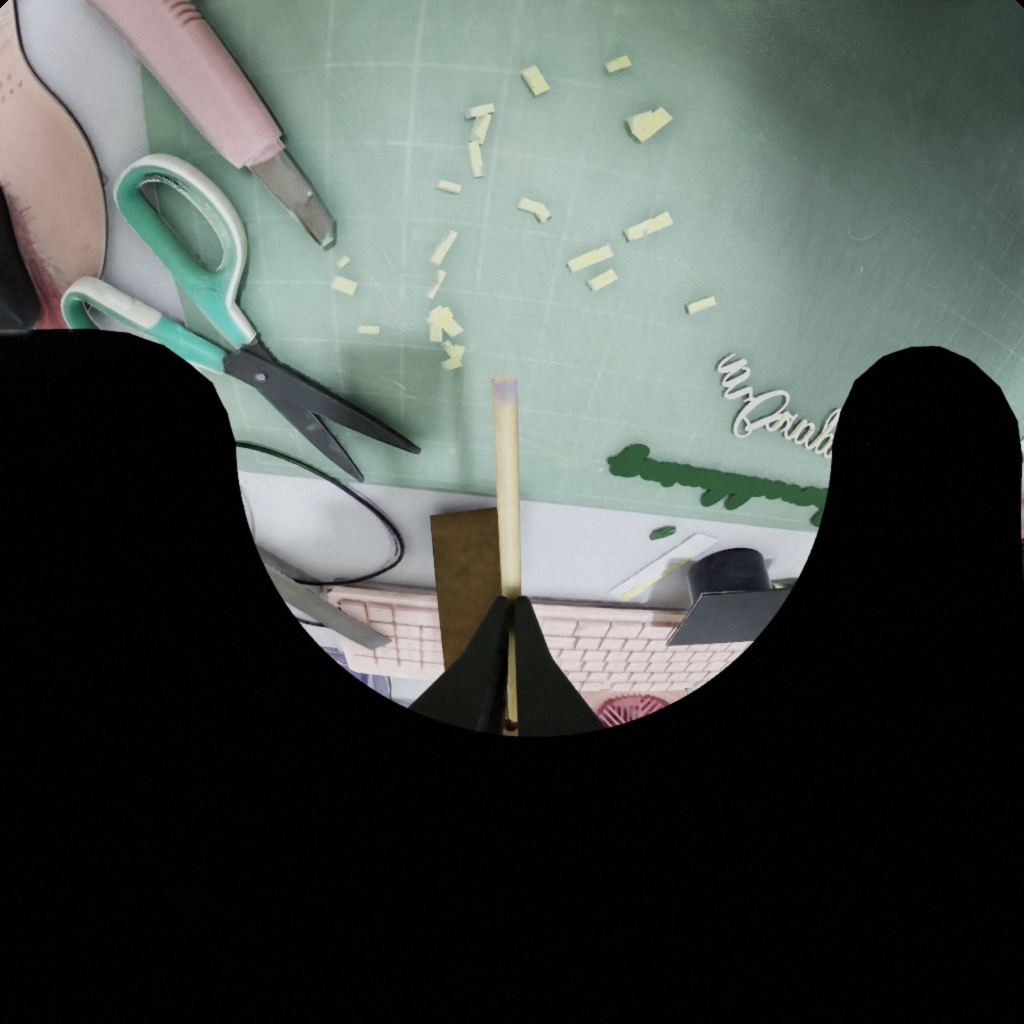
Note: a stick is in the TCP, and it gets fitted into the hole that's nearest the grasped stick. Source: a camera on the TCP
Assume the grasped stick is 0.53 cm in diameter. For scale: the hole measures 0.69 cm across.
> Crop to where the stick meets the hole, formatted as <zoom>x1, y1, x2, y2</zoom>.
<zoom>460, 660, 560, 760</zoom>
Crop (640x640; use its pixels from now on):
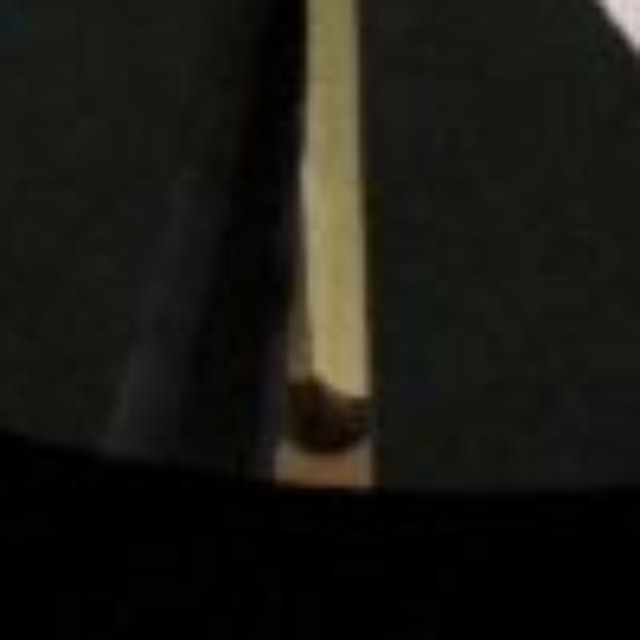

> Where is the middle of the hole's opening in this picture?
(324, 405)

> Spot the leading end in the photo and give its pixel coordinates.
(359, 361)

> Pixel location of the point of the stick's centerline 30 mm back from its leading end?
(348, 60)

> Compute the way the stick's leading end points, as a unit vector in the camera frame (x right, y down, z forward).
[0.03, 0.82, 0.57]

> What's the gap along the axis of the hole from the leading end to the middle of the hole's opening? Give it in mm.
Unclear from nearly end-on: probably 5 to 27 mm. A side view would help.

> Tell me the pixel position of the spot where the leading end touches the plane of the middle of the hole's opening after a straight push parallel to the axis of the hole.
(358, 431)

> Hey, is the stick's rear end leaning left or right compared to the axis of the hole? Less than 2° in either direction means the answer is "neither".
neither

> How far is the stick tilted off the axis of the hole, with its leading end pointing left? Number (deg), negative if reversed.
-1

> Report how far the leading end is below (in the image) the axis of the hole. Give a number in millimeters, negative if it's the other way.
2

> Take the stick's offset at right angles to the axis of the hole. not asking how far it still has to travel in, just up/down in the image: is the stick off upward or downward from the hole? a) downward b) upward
a

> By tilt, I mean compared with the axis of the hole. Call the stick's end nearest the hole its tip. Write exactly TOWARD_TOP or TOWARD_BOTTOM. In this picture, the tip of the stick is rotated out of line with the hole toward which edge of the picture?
TOWARD_BOTTOM

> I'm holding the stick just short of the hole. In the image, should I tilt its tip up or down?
Up
